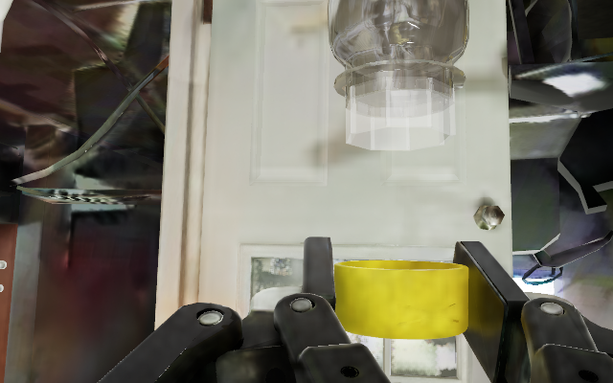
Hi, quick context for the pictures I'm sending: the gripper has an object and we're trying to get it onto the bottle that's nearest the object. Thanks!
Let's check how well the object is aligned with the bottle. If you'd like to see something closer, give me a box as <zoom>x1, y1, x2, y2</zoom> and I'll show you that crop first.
<zoom>280, 53, 610, 383</zoom>
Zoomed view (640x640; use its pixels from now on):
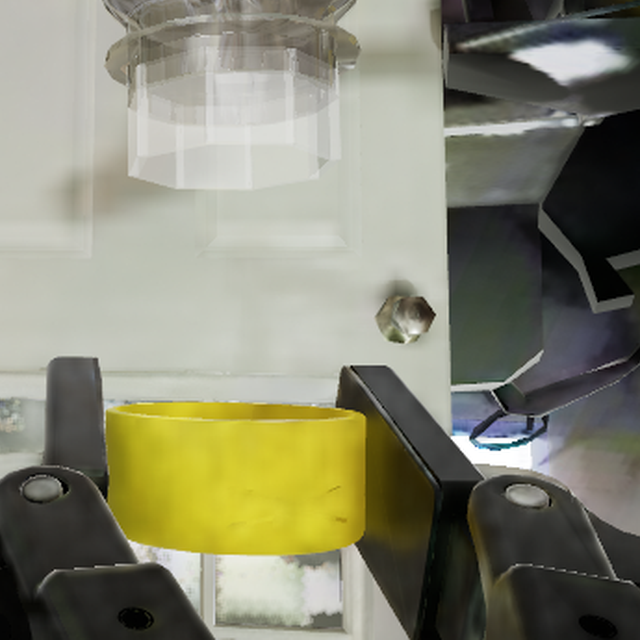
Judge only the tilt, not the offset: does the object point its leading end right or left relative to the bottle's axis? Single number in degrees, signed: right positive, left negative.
+0.5
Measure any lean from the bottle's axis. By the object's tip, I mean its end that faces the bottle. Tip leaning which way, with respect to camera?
Toward the camera.
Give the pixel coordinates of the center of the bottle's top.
(231, 168)
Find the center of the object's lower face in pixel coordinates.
(233, 410)
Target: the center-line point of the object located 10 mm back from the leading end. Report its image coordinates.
(233, 485)
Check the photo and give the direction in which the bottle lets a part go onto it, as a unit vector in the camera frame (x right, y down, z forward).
[0.02, -0.99, 0.15]
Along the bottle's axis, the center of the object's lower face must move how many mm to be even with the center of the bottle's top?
32.8 mm
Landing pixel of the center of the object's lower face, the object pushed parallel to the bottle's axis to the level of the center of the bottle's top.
(232, 171)
